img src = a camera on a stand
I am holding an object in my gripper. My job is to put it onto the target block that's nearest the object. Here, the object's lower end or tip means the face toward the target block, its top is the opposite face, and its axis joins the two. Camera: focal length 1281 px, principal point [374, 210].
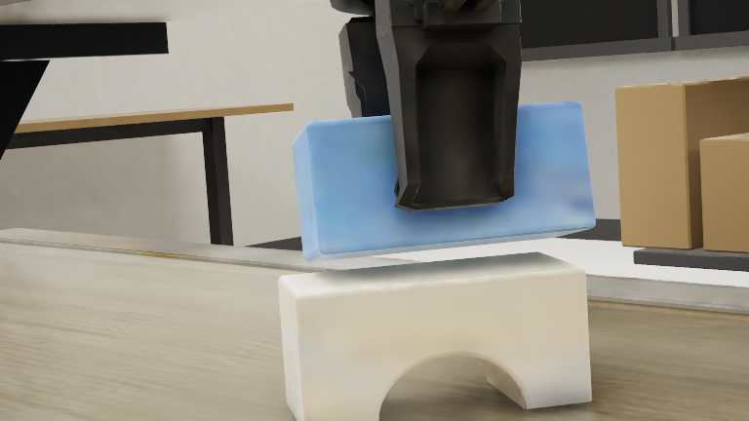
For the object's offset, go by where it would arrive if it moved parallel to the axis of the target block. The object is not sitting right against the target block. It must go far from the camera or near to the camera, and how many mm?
Near to the camera, by 6.2 mm.
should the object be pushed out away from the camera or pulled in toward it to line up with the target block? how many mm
pulled in toward the camera, 6.2 mm
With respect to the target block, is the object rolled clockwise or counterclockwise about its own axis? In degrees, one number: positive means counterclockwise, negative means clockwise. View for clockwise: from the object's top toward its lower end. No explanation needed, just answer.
0
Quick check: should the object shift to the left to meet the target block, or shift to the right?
It should shift to the left.
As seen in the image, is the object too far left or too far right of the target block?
Too far right
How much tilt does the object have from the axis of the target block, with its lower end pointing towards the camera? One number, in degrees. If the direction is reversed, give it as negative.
10
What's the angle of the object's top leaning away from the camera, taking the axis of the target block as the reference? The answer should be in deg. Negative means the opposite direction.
10
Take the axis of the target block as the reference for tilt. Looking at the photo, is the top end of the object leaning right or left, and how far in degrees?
Left, 3°
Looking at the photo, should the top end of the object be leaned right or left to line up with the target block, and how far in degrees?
Right, 3°
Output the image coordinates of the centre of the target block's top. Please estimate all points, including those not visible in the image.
[427, 271]
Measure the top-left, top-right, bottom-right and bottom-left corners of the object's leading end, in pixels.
[303, 263], [320, 255], [599, 227], [557, 237]
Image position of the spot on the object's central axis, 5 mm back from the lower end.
[444, 223]
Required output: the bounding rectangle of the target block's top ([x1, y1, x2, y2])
[277, 250, 587, 294]
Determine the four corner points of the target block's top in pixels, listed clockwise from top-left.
[277, 274], [541, 250], [587, 266], [295, 294]
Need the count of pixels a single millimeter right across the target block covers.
4.6
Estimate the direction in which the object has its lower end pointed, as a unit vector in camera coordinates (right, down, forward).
[0.11, 0.99, -0.08]
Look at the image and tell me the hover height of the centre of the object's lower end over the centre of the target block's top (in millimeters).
4.4
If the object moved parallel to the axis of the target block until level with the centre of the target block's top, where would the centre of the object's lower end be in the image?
[447, 265]
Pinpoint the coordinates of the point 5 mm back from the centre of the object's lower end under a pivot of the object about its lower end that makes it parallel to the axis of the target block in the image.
[445, 223]
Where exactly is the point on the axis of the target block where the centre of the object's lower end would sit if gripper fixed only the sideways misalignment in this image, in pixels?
[426, 250]
